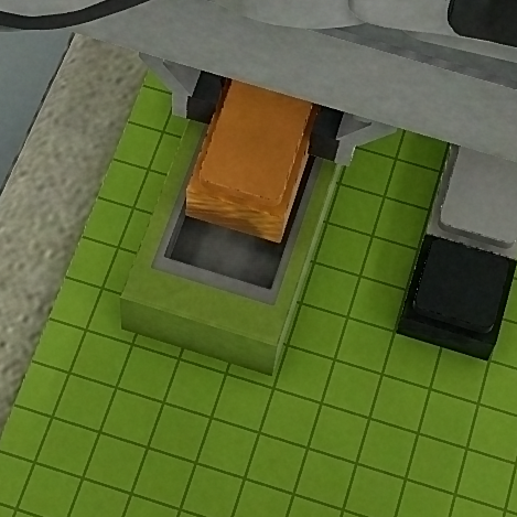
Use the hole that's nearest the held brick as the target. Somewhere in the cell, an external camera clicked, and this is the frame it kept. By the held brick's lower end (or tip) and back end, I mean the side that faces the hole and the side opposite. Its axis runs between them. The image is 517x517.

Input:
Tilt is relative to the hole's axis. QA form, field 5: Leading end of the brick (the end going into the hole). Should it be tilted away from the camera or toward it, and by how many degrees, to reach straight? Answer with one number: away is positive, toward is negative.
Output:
-2°
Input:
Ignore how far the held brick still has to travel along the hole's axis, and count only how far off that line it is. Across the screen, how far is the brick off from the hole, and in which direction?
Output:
3 mm to the right
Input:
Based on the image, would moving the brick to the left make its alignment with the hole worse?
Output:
No
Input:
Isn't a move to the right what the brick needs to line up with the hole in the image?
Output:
No
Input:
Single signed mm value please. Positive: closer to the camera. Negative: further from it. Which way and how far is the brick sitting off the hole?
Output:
-11
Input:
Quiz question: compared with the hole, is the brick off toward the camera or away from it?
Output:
Away from it
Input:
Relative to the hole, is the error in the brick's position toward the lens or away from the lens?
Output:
Away from the lens
